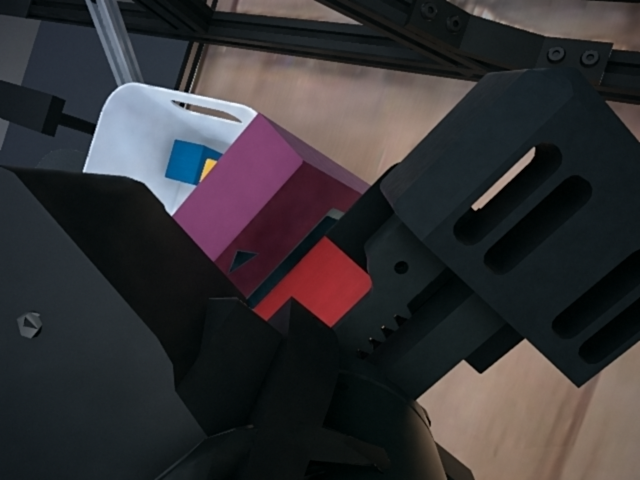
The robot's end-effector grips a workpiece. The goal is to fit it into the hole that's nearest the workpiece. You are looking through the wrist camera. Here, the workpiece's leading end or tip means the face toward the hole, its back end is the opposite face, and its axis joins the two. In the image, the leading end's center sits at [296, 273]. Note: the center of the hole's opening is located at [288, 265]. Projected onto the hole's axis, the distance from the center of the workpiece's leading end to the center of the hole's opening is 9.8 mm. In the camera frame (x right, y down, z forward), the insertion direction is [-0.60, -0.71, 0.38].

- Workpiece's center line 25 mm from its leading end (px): [332, 318]
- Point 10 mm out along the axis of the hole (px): [301, 281]
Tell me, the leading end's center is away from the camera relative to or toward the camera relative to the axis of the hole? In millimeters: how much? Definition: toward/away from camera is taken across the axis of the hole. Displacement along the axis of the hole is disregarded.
Toward, 12 mm
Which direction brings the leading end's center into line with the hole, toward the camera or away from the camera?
Away
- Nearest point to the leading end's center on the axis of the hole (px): [301, 281]
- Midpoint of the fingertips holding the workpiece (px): [315, 295]
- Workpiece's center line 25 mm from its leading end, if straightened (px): [331, 318]
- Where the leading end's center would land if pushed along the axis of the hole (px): [283, 257]
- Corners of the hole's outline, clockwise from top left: [326, 215], [340, 220], [255, 309], [236, 310]
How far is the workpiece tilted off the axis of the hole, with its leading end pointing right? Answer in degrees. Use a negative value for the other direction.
-1
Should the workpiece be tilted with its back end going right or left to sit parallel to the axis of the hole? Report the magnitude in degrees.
Left, 1 degree
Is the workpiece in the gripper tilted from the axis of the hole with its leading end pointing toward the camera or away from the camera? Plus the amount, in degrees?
Toward, 1 degree
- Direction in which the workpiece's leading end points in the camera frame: [-0.61, -0.70, 0.37]
